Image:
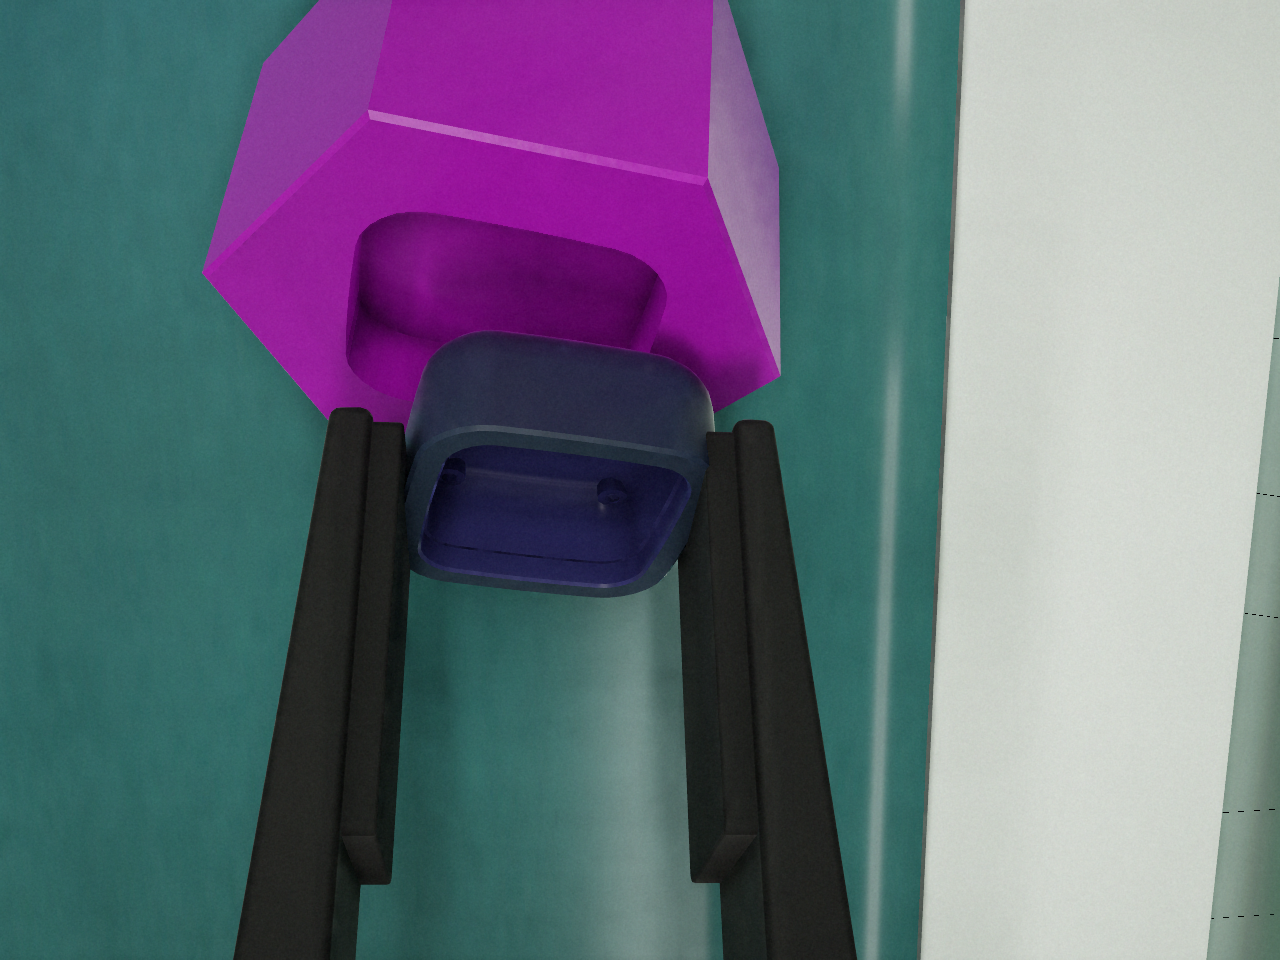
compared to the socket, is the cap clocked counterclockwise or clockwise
clockwise

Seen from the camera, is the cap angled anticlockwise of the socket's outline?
No

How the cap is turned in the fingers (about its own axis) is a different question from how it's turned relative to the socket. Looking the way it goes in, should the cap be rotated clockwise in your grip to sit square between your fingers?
No

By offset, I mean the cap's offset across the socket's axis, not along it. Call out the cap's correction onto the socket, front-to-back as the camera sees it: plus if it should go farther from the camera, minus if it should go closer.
-8.4 mm

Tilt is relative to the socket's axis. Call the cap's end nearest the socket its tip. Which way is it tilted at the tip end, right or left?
left

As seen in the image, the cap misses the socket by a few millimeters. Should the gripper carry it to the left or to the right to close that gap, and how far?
To the left, 6.4 mm
